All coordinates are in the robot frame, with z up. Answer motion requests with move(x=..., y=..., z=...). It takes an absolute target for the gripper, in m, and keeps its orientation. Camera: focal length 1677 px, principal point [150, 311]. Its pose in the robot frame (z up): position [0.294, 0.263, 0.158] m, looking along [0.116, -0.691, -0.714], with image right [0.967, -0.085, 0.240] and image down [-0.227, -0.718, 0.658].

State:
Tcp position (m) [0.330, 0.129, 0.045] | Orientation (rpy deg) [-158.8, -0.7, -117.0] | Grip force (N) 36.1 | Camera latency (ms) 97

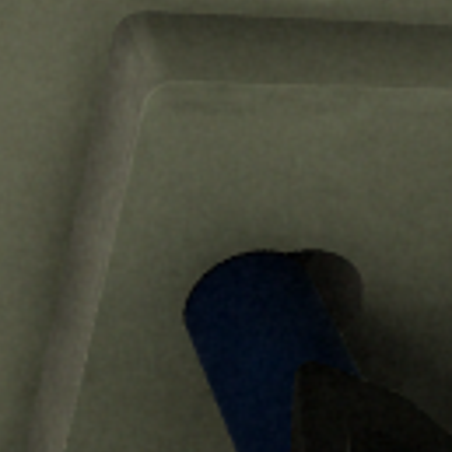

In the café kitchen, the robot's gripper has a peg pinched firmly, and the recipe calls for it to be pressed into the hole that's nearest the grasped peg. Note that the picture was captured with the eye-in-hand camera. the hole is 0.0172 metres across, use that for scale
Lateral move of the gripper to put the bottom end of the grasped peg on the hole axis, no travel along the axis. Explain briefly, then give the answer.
Now at [0.330, 0.129, 0.045]
Move by [0.006, -0.003, 0.000]
x: 0.330 + 0.006 = 0.336
y: 0.129 - 0.003 = 0.126
z: 0.045 + 0.000 = 0.045
Answer: move(x=0.336, y=0.126, z=0.045)
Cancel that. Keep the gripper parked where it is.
move(x=0.330, y=0.129, z=0.045)
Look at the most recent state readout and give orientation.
[-158.8, -0.7, -117.0]
